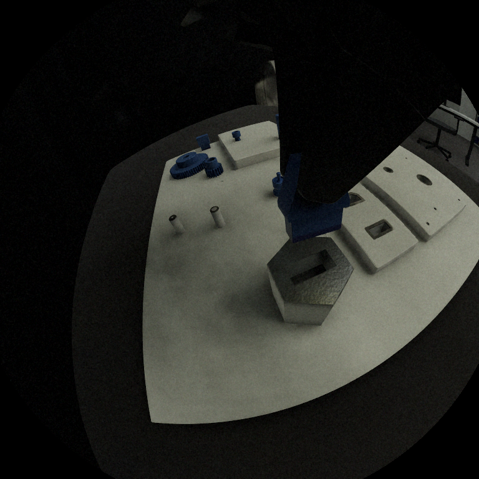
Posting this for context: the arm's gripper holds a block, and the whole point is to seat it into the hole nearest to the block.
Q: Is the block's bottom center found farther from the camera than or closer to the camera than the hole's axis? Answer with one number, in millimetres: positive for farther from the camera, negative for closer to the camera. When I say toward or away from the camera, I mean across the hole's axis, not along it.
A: -0.2
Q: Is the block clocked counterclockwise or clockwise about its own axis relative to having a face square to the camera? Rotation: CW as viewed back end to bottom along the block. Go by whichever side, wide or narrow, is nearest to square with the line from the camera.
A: Counterclockwise
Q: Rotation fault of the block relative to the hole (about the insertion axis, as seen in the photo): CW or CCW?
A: CW
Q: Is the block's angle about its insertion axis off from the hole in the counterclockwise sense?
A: No.
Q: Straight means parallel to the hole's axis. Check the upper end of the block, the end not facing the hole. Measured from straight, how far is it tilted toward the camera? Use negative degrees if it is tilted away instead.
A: -8°
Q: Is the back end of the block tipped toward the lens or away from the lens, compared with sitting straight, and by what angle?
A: Away from the lens, 8°
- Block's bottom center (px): (313, 230)
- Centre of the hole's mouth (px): (310, 266)
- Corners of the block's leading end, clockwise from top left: (285, 231), (331, 218), (340, 228), (292, 243)
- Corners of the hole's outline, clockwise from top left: (284, 266), (325, 249), (336, 265), (293, 285)
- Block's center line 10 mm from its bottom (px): (314, 204)
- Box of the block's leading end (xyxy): [285, 218, 340, 243]
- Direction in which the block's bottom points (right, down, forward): [0.23, 0.75, 0.62]
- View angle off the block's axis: 51°
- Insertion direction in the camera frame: [0.23, 0.64, 0.73]
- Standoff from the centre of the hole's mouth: 23.8 mm
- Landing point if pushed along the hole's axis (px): (309, 266)
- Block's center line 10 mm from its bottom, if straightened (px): (315, 207)
